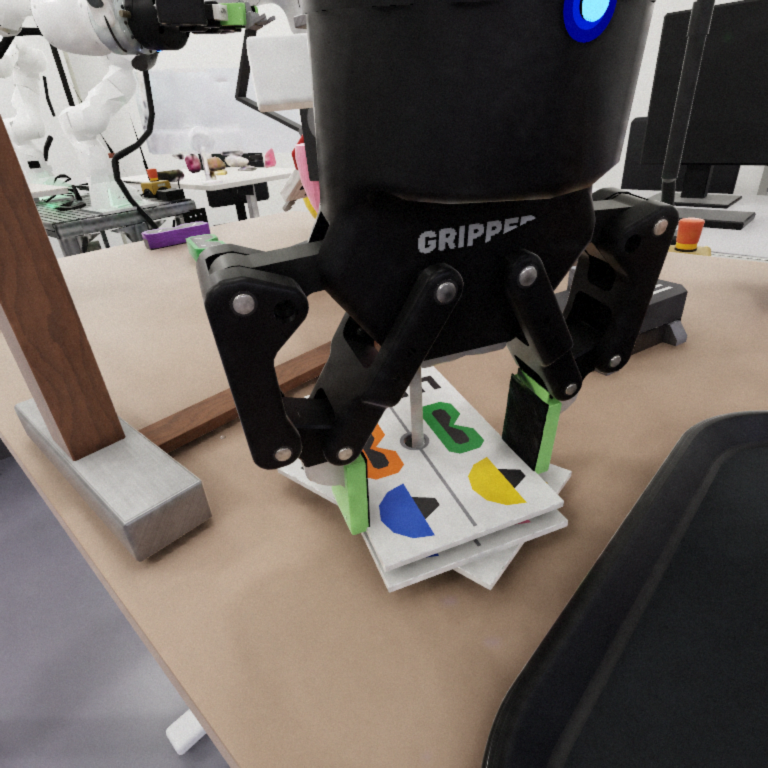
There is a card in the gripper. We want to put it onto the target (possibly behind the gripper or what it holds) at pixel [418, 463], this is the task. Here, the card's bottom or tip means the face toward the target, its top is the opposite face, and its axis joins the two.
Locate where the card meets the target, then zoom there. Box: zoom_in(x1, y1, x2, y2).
zoom_in(190, 240, 650, 700)
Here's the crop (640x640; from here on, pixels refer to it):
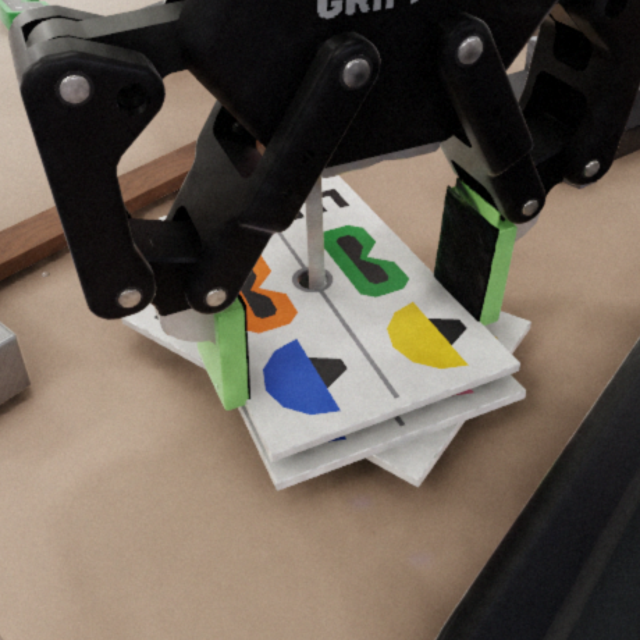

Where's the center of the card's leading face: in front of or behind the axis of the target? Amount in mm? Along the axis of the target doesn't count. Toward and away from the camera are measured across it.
behind, 3.2 mm

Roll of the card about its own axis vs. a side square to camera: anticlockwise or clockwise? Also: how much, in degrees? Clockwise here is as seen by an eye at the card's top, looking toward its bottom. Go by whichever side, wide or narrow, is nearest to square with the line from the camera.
anticlockwise, 24 deg

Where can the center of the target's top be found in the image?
(318, 310)

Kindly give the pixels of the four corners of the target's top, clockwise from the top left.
(166, 253), (343, 208), (529, 390), (275, 485)

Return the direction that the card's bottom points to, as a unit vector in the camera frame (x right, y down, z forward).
[0.04, 0.84, 0.54]

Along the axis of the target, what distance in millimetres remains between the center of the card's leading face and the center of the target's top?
7.1 mm

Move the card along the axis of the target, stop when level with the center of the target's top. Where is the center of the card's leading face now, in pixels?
(313, 304)

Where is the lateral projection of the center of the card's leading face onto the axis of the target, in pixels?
(317, 292)
